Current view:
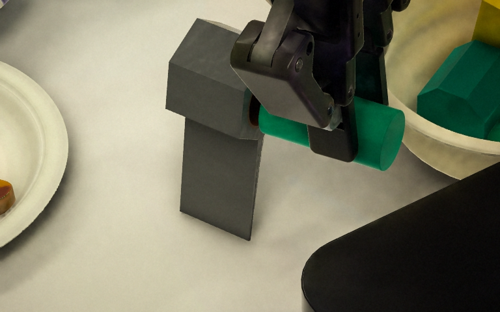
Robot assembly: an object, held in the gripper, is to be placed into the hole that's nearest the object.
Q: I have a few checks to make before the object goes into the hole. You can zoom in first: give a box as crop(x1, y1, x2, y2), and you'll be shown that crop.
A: crop(220, 0, 490, 270)
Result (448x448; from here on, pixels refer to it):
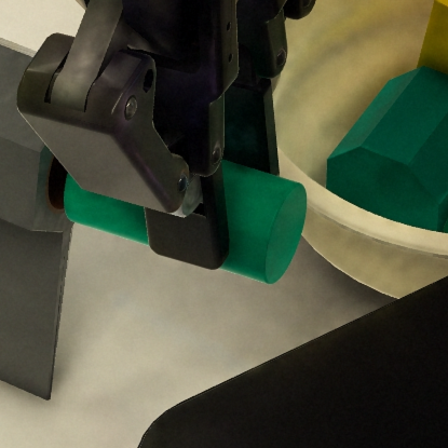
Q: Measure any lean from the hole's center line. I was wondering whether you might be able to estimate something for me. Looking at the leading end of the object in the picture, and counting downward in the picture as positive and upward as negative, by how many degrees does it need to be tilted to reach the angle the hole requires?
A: -4°
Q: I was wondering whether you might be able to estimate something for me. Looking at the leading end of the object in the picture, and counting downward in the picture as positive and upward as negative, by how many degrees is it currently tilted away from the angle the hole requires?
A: +4°
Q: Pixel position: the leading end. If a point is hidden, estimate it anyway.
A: [86, 171]
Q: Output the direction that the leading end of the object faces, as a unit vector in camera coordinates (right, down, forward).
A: [-0.89, -0.29, 0.36]
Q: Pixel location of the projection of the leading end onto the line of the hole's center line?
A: [89, 162]
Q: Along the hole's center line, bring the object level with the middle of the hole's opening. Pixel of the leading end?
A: [73, 166]
